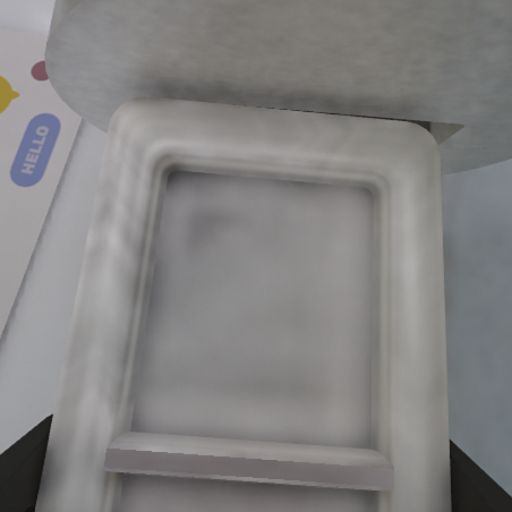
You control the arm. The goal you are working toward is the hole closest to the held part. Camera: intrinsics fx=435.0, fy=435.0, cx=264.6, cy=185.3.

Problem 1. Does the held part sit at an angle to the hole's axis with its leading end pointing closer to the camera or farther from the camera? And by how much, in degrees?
farther, 3.5°

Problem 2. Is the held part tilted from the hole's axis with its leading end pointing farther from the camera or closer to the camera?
farther

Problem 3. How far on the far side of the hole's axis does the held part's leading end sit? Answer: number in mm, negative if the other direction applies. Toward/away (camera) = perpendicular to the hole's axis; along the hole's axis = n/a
-11.8

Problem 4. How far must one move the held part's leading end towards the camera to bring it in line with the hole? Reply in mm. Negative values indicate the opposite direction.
-11.8

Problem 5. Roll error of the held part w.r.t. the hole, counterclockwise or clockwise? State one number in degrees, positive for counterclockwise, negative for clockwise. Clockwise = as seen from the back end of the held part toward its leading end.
-0.5

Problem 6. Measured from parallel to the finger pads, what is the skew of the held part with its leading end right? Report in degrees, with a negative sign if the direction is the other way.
0.9

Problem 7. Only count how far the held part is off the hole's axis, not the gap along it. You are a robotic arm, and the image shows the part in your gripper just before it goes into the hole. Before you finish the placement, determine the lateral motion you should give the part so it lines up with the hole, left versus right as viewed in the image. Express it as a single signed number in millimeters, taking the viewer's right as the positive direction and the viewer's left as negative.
+9.0 mm
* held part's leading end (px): [275, 126]
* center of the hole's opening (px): [308, 128]
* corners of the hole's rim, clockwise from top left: [161, 98], [467, 124], [427, 152], [177, 131]
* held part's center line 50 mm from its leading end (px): [259, 329]
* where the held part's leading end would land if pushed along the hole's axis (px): [276, 111]
